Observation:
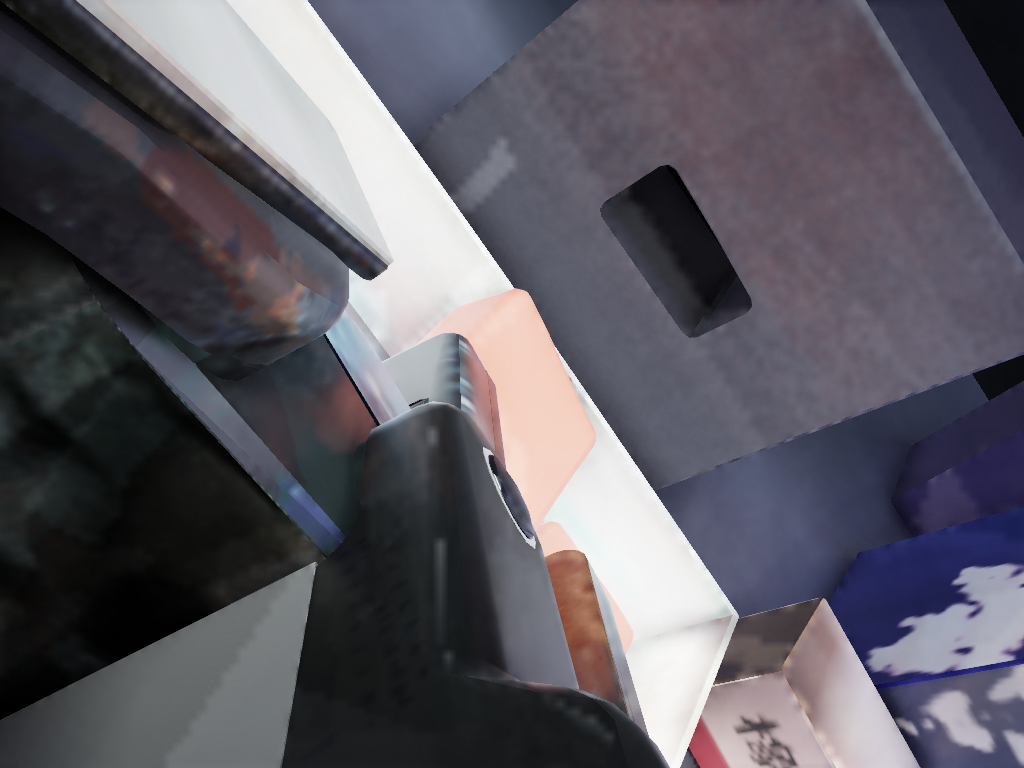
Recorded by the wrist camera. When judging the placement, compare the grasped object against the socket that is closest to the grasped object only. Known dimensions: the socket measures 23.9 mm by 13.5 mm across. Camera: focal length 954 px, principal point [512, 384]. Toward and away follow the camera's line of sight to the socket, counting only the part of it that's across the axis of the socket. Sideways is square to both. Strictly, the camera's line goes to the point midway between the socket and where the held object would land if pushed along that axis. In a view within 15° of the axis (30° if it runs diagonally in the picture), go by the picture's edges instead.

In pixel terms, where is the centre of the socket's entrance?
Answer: [678, 255]
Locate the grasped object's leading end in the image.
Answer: [533, 370]
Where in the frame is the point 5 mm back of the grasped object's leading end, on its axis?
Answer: [514, 393]
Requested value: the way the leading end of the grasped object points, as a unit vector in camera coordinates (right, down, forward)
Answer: [0.46, -0.55, 0.70]
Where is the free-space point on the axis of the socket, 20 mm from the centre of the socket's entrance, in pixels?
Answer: [629, 318]
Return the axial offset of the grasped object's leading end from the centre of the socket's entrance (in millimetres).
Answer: 30.9 mm
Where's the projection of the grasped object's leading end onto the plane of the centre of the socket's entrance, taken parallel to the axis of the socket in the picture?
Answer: [623, 267]
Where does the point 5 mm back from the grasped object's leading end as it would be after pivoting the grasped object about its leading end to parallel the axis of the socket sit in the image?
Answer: [515, 390]
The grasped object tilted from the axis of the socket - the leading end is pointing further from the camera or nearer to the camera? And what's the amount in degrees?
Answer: nearer, 4°
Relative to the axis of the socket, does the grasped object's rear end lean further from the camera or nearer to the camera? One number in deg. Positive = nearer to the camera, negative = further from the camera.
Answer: -4
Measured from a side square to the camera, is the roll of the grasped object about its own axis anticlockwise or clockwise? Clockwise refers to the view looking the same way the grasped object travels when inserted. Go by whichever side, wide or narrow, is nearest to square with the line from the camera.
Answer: clockwise
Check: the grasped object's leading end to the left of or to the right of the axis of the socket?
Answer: left
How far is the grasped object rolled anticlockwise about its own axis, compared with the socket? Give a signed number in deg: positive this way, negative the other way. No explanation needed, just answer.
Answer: -11
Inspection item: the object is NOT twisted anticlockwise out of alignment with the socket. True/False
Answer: True
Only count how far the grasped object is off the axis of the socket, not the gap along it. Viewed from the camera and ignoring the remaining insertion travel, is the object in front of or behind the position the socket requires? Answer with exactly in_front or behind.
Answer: behind
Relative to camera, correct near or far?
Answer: Near
